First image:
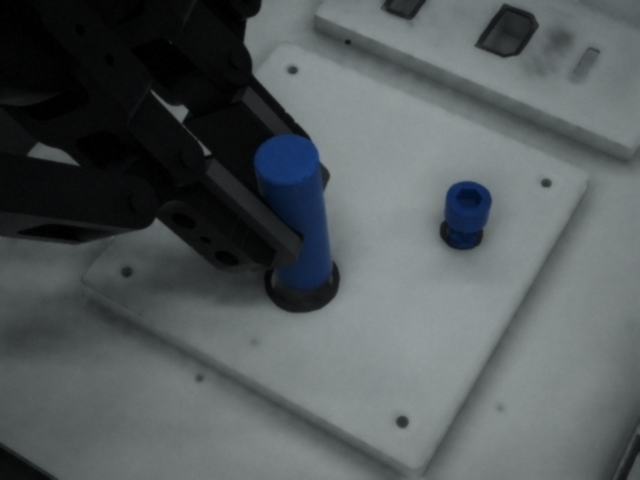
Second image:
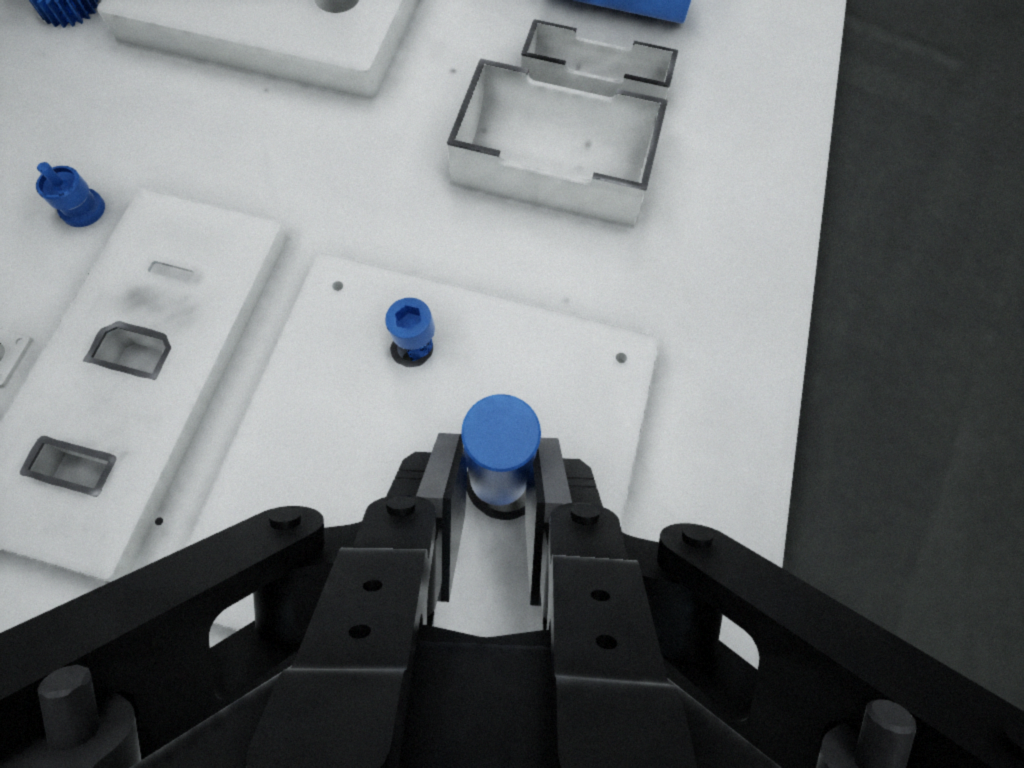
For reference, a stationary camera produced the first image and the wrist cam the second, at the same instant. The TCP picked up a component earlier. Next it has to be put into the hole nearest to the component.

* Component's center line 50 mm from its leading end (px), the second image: (499, 431)

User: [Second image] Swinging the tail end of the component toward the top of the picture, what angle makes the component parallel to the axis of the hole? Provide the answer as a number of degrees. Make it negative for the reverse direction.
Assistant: +4

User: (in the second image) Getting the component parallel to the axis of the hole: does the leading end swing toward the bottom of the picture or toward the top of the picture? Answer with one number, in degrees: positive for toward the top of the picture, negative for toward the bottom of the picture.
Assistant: -4
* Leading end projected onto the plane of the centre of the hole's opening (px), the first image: (305, 274)
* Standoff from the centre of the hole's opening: 3.2 mm
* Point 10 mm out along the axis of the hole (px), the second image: (506, 471)

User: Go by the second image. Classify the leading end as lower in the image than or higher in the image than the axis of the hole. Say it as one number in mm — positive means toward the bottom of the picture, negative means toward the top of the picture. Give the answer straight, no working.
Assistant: -0.3
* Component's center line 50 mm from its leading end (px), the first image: (286, 157)

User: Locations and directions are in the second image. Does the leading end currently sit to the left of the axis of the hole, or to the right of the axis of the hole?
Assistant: Left

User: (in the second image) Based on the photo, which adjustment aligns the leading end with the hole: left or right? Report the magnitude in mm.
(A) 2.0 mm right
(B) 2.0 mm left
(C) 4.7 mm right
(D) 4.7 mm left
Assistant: A
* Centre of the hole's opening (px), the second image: (506, 480)
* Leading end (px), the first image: (304, 268)
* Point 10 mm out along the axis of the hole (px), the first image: (301, 261)
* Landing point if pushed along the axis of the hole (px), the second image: (499, 479)
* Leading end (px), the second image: (499, 476)
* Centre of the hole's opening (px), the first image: (302, 279)

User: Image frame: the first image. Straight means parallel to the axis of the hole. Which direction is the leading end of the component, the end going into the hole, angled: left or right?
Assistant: right

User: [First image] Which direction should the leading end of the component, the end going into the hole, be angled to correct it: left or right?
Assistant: left
